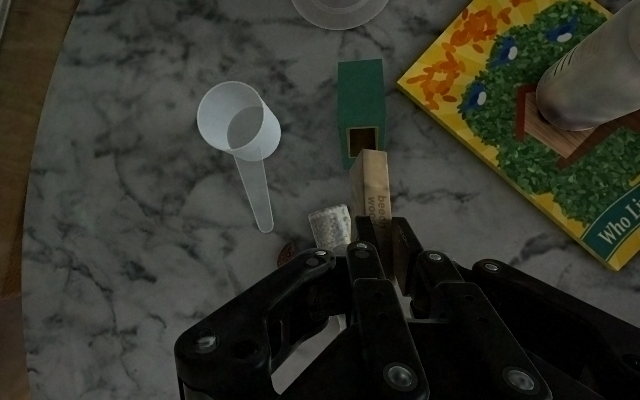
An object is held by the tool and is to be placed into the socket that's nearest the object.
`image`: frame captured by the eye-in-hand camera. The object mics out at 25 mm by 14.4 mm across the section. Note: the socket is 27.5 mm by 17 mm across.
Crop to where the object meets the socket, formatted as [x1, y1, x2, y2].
[310, 100, 450, 240]
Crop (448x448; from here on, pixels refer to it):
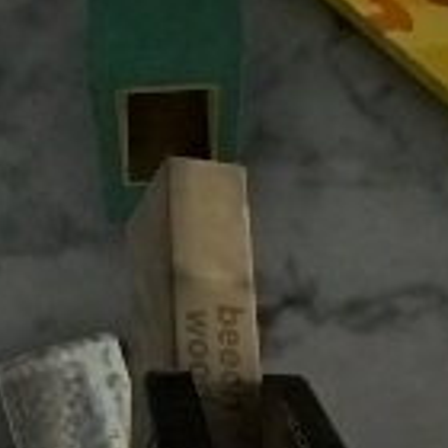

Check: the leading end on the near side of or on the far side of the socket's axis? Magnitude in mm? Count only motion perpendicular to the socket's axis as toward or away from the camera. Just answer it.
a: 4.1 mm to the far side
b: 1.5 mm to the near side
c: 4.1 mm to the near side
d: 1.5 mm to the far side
c

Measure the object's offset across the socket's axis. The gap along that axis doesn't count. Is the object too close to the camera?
Yes.

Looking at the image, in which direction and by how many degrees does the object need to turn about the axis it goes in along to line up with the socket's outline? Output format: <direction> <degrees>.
counterclockwise 19

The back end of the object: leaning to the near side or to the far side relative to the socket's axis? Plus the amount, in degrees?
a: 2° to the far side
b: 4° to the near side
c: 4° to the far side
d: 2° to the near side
c

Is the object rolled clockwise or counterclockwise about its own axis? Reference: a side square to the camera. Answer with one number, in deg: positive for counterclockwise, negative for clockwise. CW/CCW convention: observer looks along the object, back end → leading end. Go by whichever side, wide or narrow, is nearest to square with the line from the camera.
-20

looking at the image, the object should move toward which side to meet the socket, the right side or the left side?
the left side

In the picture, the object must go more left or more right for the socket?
More left

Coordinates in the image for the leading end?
(182,195)

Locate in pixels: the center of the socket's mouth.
(168,138)

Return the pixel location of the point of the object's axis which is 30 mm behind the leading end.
(189,346)

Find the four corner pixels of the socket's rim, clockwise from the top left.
(120,94), (214,88), (211,178), (127,182)

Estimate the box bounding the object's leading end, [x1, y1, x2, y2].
[125, 152, 246, 232]

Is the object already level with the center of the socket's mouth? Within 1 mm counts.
No

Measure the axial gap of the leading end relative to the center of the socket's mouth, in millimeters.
16.3 mm

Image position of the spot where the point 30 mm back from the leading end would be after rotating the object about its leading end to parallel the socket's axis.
(188,341)

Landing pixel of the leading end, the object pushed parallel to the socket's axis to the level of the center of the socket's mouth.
(179,124)

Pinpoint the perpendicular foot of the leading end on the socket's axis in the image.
(170,208)

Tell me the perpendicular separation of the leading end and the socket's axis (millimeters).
4.7 mm
